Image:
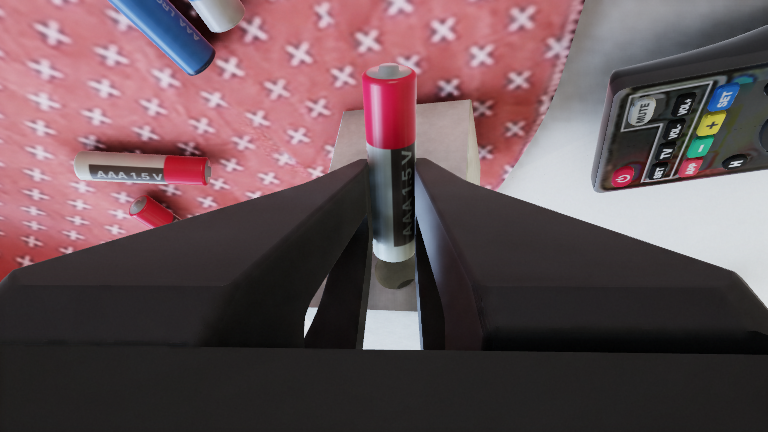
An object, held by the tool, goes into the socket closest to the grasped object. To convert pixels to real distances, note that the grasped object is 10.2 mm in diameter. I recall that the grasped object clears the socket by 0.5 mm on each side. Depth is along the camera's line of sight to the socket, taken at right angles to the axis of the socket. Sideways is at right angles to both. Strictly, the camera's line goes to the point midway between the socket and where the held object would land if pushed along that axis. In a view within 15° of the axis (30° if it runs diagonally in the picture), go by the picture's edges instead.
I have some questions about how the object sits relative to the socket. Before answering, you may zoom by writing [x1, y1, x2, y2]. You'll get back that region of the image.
[250, 110, 520, 380]
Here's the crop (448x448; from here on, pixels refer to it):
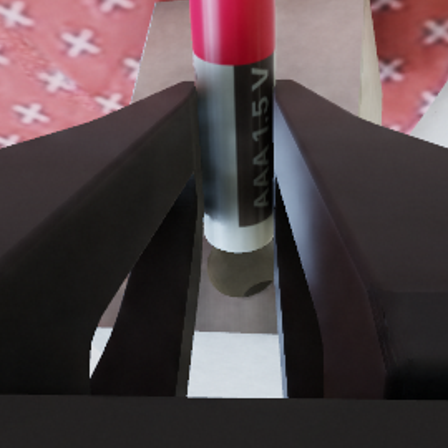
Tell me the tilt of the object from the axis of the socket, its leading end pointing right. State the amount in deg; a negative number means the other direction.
-19
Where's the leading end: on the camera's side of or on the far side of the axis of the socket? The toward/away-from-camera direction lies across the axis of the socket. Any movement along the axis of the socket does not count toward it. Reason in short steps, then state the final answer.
Leading end at [239, 232], socket at [243, 262]
Gap along the axis ≈ 4.5 mm
Pushed straight in, it lands at [247, 246]
Its miss has a component of 12.4 px away from the camera
Scale that way ≈ 5.82 px/mm
Offset = 12.4 / 5.82 = 2.1 mm
So: Far side
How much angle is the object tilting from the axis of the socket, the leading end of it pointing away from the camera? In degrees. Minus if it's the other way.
-16
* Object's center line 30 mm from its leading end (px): [233, 43]
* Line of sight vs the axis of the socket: 30°
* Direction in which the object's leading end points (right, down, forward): [0.04, 0.82, 0.58]
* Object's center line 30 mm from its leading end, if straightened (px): [177, 108]
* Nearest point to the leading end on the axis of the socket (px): [235, 248]
